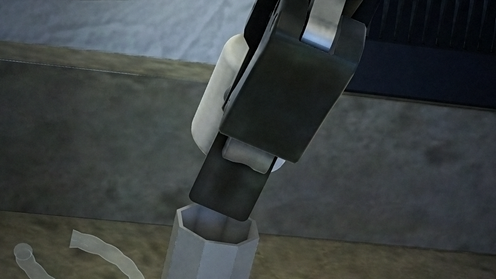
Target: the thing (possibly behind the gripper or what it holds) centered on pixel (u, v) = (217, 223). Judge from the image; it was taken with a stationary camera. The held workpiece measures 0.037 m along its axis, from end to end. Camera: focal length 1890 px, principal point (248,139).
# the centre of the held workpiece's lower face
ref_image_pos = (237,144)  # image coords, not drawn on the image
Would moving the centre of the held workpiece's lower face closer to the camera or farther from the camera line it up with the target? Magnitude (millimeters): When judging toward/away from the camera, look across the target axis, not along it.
8.2 mm closer
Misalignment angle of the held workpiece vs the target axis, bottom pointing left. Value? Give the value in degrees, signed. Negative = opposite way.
8
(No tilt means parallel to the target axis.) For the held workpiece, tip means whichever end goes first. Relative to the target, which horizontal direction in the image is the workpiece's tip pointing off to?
Left
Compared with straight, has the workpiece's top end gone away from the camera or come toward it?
Toward
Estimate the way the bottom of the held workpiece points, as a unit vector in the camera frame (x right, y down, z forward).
[-0.33, 0.78, 0.53]
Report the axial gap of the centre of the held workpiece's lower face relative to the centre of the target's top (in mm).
26.8
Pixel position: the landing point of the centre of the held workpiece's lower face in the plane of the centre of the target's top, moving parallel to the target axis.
(220,212)
